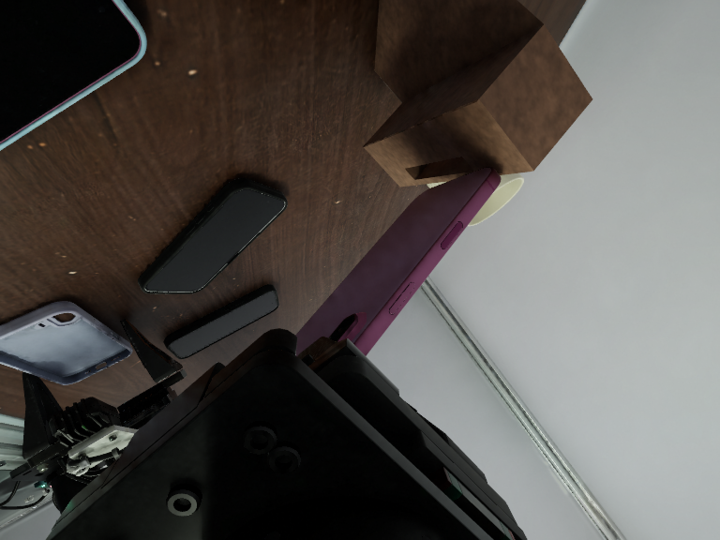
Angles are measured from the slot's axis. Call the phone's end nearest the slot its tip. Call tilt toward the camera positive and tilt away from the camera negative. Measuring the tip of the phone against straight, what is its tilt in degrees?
-14°
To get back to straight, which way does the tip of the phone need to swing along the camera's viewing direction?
Toward the camera
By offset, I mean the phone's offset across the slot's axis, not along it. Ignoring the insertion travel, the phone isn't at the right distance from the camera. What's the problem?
It's too close to the camera.
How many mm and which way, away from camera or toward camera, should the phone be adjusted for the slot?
23.0 mm away from the camera.
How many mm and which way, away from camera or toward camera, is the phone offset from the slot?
23.0 mm toward the camera.
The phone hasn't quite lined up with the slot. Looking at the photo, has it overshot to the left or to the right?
It has overshot to the right.
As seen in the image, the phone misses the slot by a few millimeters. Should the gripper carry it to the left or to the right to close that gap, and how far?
To the left, 16.6 mm
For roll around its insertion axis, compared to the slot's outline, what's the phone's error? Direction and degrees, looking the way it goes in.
Counterclockwise 2°
